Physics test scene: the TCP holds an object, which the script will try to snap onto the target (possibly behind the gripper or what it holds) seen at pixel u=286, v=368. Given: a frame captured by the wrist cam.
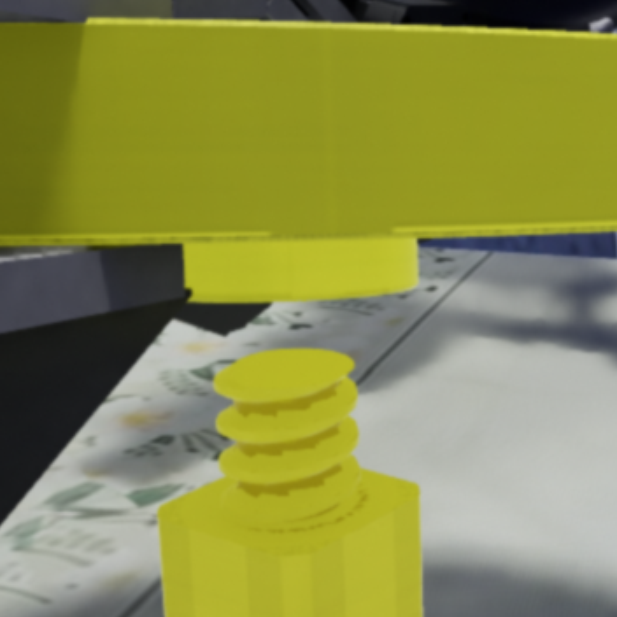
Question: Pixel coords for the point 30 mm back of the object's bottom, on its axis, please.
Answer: (277, 98)
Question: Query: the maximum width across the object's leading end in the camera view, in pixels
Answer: 277 px
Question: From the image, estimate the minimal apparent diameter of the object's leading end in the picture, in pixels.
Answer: 22 px
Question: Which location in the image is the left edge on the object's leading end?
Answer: (141, 294)
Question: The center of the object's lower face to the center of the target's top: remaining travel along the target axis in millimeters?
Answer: 13.1 mm
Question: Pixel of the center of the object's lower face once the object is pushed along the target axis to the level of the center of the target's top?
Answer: (287, 368)
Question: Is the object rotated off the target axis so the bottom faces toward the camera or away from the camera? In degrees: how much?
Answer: toward, 11.9 deg
